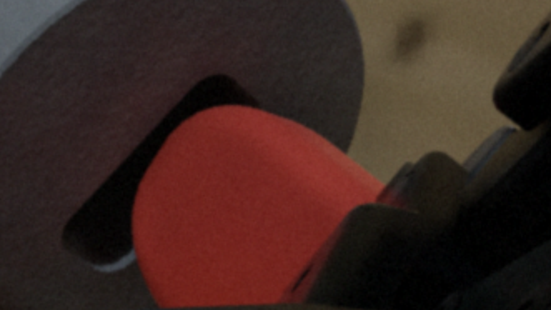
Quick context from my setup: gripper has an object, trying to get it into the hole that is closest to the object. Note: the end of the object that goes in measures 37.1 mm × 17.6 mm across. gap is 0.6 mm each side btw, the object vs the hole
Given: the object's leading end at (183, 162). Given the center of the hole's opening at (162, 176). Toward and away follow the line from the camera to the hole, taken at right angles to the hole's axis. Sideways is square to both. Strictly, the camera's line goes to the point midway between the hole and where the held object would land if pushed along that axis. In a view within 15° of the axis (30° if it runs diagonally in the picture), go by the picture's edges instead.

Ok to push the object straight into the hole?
Not yet. Twist the object 16° clockwise, as seen from its back end. Shift the object 4 mm to the left. Then guide it straight in.
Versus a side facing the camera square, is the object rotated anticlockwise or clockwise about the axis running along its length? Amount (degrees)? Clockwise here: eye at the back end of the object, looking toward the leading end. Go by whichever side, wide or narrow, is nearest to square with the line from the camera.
Anticlockwise, 21°
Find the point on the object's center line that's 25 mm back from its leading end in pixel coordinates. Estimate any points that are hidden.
(271, 256)
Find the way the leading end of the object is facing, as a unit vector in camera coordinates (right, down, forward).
[-0.49, -0.59, 0.64]
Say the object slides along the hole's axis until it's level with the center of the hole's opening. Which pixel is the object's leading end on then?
(181, 160)
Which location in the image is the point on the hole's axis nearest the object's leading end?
(164, 178)
